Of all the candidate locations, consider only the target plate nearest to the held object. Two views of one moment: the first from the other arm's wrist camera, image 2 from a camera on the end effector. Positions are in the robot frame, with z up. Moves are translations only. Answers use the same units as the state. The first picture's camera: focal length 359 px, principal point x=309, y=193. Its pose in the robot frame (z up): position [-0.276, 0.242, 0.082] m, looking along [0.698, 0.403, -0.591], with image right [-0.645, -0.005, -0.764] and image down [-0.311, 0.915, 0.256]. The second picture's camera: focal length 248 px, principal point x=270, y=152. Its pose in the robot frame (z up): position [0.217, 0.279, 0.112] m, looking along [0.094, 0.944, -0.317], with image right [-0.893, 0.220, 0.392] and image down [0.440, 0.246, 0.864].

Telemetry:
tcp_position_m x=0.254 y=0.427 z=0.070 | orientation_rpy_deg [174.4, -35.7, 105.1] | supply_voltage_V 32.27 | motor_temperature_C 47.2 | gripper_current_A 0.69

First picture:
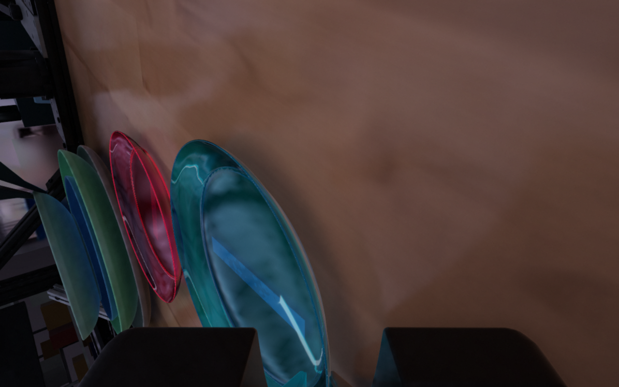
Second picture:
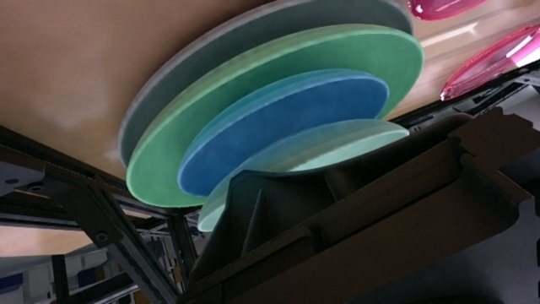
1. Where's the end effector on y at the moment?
0.427 m
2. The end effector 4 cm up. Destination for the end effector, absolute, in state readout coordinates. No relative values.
x=0.254 y=0.427 z=0.110
